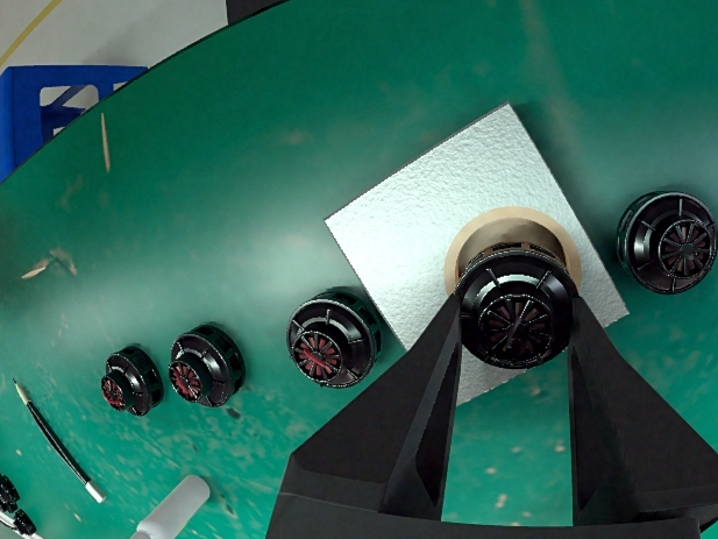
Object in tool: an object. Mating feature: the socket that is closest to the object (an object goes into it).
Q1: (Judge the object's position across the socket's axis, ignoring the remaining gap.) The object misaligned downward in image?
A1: Yes
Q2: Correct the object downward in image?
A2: No
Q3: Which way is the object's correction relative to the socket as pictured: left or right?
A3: Left
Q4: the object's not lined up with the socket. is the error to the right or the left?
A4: to the right
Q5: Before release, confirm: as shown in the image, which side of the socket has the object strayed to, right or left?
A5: Right
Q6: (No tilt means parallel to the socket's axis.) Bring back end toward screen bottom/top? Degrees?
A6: Toward screen top, 4°
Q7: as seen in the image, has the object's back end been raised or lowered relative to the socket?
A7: it's been lowered.
